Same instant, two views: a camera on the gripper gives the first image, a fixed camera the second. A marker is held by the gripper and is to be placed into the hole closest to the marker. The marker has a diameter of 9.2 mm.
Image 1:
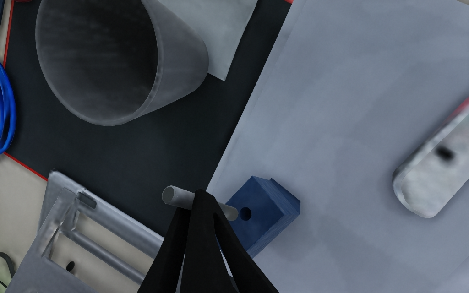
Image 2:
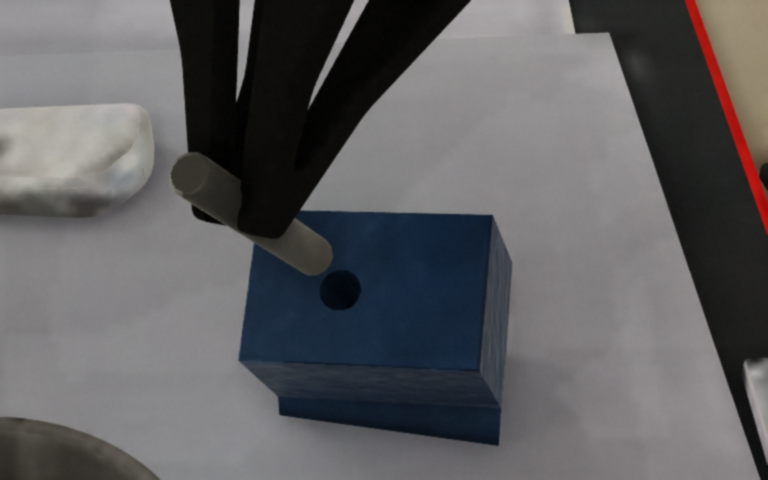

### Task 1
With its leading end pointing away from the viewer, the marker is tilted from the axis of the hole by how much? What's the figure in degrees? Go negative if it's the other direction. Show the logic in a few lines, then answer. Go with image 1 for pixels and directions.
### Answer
If it were straight, the marker would be seen about 31° from end-on
It's seen about 30° from end-on
Its rear end leans 31 - 30 = 1° toward the viewer, so its leading end points away from the viewer
=> 1
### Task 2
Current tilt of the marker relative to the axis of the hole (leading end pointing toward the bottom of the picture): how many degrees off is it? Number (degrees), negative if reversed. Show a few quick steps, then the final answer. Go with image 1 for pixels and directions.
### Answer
Leading end at [232, 214]
50 mm back along its center line: [187, 200]
If it were straight, that would be at [183, 214]
The difference has a component of 14.0 px toward the top of the picture
At about 1.95 px/mm, that's 14.0 / 1.95 = 7.2 mm
Its rear end leans asin(7.2 / 50) = 8° that way, so its leading end points toward the bottom of the picture
=> 8
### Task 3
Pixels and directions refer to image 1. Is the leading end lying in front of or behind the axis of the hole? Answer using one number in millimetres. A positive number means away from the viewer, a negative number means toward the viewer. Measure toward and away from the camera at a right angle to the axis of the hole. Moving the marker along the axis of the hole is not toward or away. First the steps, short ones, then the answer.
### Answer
Image 1: leading end at [232, 214], hole at [245, 213]
Image 2: leading end at [315, 256], hole at [340, 290]
Let g be the gap along the axis, d the offset away from image 1's camera, and s the offset downward in image 1
s ≈ 0.3 mm
In image 1 it looks 8.6 mm out along the axis: 0.48 g + 0.88 d = 8.6
In image 2 it looks 9.3 mm out along the axis: 0.38 g - 0.91 d + 0.14 s = 9.3
Solving: g = 20.7 mm, d = -1.5 mm
=> -1.5
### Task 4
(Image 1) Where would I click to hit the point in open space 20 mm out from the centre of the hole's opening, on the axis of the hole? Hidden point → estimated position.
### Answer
[231, 213]
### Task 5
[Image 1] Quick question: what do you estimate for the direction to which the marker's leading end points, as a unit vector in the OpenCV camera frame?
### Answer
[0.47, 0.36, 0.80]
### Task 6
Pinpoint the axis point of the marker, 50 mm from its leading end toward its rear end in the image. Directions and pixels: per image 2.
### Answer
[222, 195]
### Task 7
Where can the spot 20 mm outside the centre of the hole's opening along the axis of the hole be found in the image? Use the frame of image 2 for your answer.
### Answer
[319, 263]
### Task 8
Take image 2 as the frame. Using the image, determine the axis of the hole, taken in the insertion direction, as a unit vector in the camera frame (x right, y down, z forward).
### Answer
[0.20, 0.33, 0.92]
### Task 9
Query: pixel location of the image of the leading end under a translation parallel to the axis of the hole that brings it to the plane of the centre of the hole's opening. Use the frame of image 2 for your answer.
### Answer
[336, 285]
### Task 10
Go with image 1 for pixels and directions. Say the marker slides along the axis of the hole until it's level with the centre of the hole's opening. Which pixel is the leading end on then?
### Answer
[247, 214]
